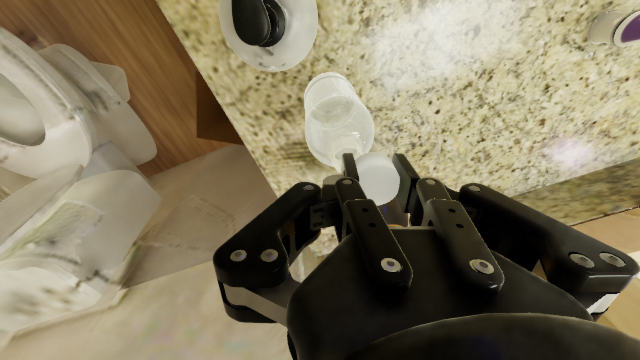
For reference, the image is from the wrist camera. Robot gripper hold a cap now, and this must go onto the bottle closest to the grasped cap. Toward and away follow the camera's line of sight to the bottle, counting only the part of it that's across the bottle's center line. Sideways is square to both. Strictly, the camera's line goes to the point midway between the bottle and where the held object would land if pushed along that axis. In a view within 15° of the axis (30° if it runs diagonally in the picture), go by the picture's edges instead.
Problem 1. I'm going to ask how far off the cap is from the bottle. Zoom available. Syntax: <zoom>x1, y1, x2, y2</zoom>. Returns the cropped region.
<zoom>300, 90, 430, 220</zoom>
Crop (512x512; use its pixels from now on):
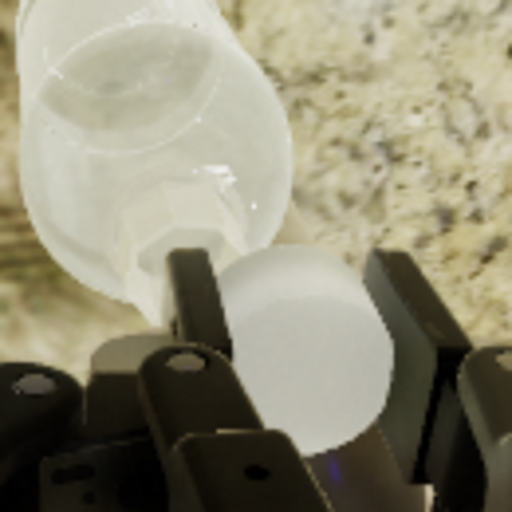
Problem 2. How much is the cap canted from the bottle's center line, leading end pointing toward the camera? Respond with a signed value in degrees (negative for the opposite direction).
-6
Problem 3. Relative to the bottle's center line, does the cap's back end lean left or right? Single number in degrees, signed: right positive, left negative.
-2
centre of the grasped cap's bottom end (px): [281, 324]
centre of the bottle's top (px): [188, 276]
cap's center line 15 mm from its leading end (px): [298, 369]
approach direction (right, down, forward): [-0.06, -0.55, 0.83]
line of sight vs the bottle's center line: 31 degrees
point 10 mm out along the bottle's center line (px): [197, 304]
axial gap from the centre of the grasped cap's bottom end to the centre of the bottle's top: 18.9 mm
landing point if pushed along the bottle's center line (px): [258, 269]
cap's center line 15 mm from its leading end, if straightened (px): [303, 376]
